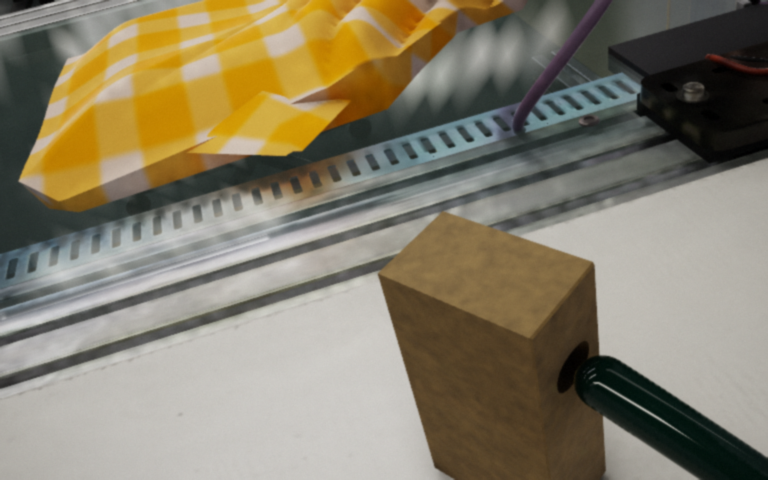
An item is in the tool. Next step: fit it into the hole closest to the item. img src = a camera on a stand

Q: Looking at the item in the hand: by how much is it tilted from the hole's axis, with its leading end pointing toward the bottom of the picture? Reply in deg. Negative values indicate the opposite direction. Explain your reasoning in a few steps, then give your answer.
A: Leading end at (580, 367)
30 mm back along its center line: (689, 439)
If it were straight, that would be at (698, 418)
The difference has a component of 23.2 px toward the bottom of the picture
At about 4.37 px/mm, that's 23.2 / 4.37 = 5.3 mm
Its back end leans asin(5.3 / 30) = 10° that way, so its leading end points toward the top of the picture
Answer: -10
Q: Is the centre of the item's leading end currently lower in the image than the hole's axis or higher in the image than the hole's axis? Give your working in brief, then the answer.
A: Leading end at (580, 367), hole at (573, 367)
Gap along the axis ≈ 1.7 mm
Pushed straight in, it lands at (574, 364)
Its miss has a component of 2.6 px toward the top of the picture
Scale that way ≈ 3.96 px/mm
Offset = 2.6 / 3.96 = 0.7 mm
Answer: higher
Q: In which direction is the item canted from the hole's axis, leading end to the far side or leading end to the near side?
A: near side
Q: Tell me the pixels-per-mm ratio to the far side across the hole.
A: 1.5
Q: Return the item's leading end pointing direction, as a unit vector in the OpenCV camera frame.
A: [-0.70, -0.47, 0.54]
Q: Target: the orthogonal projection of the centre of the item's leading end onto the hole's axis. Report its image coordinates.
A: (579, 369)
